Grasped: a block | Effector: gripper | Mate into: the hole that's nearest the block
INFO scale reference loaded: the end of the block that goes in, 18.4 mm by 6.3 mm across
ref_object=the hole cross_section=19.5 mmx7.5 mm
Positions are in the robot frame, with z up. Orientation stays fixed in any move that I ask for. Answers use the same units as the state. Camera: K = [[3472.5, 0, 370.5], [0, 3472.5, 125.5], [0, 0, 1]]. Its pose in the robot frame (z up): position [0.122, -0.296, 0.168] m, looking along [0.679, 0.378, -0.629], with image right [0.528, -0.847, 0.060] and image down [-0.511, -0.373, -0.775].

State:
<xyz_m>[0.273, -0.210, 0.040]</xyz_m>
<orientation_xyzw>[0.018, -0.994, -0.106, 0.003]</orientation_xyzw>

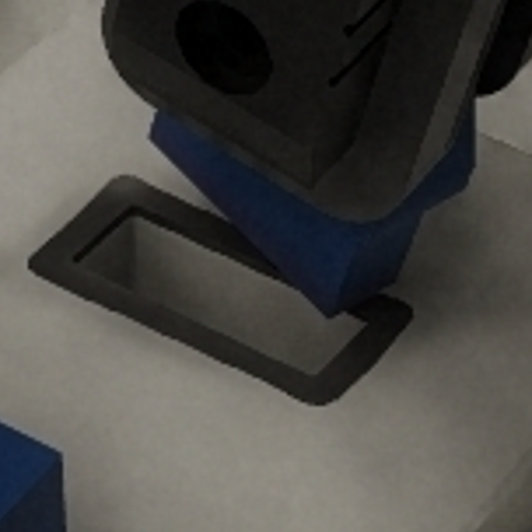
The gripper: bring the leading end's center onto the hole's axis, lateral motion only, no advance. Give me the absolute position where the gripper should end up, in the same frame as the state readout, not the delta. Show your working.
Now at [0.273, -0.210, 0.040]
Move by [-0.006, 0.000, 0.000]
x: 0.273 - 0.006 = 0.267
y: -0.210 + 0.000 = -0.210
z: 0.040 + 0.000 = 0.040
Answer: [0.267, -0.210, 0.040]
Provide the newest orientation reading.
[0.018, -0.994, -0.106, 0.003]
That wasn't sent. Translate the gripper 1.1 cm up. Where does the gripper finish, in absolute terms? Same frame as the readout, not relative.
[0.273, -0.210, 0.051]
